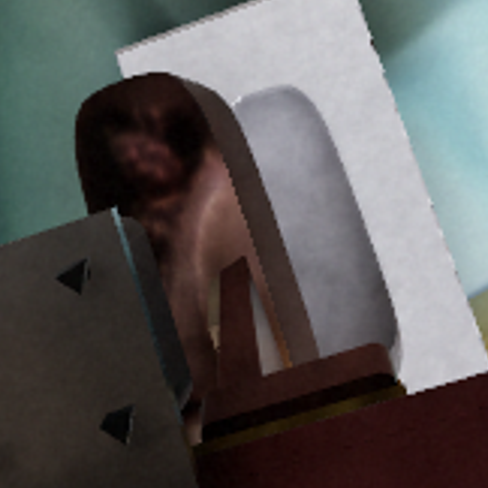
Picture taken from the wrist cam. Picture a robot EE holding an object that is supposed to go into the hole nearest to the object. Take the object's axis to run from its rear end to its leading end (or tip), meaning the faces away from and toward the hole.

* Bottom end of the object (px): [224, 263]
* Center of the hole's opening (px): [310, 241]
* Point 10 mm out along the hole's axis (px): [309, 249]
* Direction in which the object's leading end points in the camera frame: [0.20, 0.11, 0.97]
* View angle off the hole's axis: 11°
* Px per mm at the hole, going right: 3.9
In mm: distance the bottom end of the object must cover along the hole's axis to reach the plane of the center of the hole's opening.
Hard to tell when looking along the axis: roughly 22 to 48 mm. A look from the side would settle it.
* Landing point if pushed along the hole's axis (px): [240, 232]
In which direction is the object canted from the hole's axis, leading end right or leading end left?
Right
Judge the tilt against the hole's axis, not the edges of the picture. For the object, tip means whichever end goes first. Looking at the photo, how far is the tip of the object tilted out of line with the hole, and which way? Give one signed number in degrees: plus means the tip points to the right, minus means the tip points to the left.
4°
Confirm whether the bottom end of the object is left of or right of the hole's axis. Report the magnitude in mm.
Left, 18 mm
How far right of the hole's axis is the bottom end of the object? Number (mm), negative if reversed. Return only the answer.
-18
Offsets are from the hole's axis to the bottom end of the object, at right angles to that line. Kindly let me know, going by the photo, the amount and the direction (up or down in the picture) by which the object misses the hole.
Up, 2 mm
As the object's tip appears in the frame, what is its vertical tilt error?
Tip tilted down
